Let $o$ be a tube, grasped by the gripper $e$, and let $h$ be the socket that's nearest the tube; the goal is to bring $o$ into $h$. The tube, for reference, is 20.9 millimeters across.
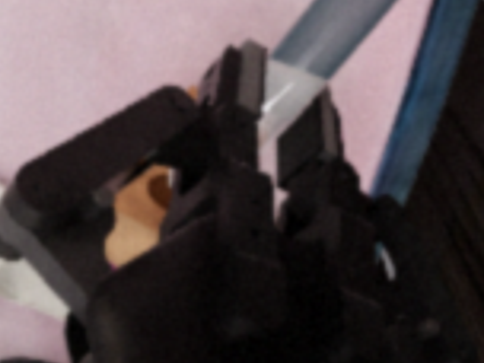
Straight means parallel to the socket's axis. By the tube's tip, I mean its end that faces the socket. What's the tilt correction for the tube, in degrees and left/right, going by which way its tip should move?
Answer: 15° right
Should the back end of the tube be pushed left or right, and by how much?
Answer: Left, 15°
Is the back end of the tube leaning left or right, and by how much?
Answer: Right, 15°
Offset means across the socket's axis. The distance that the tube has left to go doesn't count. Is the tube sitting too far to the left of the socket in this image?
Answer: No
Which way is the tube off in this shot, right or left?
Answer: It's off to the right.
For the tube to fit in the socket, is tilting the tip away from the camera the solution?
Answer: No
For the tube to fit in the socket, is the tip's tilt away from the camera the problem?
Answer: Yes
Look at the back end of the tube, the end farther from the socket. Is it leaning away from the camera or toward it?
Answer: Toward it
